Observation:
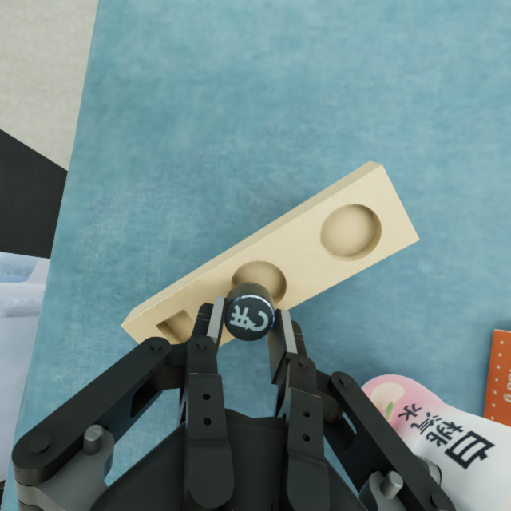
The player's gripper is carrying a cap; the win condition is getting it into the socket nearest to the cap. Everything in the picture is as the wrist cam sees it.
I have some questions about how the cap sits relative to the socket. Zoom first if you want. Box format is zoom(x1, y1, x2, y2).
zoom(200, 240, 330, 370)
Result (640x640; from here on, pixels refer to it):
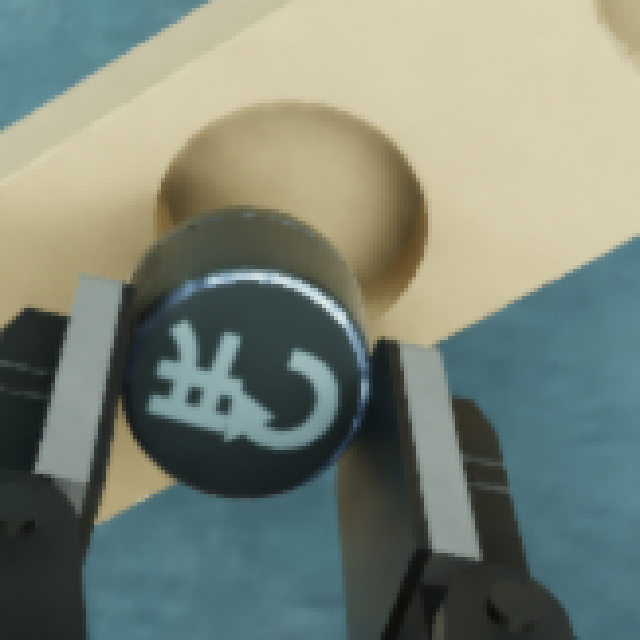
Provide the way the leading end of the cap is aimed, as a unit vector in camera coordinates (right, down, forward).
[-0.06, -0.25, 0.97]
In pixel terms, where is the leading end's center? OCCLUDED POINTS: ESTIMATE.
x=241, y=321
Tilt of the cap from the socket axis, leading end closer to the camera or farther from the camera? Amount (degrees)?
9 degrees farther
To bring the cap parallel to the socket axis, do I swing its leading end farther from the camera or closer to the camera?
Closer
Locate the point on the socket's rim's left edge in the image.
x=154, y=213
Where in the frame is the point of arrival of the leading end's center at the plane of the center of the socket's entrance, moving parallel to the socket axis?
x=248, y=264
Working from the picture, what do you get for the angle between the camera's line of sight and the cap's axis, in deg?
24
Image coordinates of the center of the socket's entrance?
x=290, y=226
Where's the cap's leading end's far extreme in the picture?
x=233, y=433
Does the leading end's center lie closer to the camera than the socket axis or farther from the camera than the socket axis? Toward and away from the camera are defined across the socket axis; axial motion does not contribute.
Farther
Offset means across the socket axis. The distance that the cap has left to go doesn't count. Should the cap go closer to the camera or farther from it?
Closer
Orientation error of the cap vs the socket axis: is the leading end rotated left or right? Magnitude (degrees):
5 degrees left
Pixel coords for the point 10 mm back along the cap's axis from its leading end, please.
x=244, y=355
